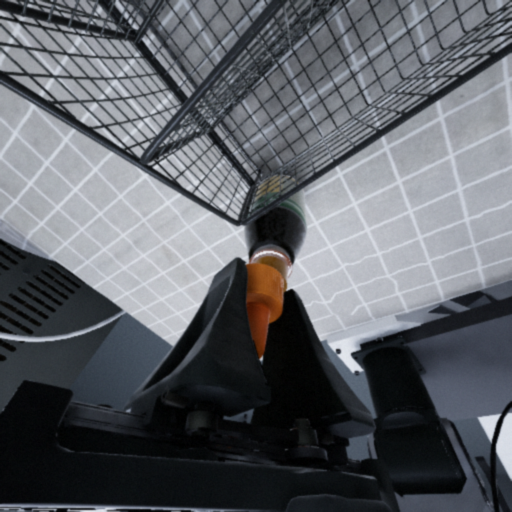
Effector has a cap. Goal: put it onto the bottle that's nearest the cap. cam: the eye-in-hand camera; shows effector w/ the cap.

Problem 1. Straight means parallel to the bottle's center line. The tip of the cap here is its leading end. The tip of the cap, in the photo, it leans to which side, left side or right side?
left
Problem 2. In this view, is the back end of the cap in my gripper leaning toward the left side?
No
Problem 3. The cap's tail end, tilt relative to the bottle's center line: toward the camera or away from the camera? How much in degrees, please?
6° away
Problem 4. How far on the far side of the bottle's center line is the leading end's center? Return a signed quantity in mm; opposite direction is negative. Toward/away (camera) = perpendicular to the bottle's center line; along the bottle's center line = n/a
-12.5
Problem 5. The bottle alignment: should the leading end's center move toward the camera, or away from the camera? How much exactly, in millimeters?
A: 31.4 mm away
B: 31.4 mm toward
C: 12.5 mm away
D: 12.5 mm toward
C
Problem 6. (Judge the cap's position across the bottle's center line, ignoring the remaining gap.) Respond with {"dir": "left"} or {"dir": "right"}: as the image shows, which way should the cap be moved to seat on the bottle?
{"dir": "right"}
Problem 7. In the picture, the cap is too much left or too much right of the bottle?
Too much left
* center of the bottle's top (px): [268, 285]
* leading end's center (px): [256, 282]
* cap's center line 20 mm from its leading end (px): [254, 310]
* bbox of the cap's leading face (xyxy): [230, 262, 284, 299]
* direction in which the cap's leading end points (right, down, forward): [0.06, -0.67, 0.74]
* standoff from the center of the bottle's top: 12.5 mm
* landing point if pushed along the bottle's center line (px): [259, 268]
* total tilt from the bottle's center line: 7°
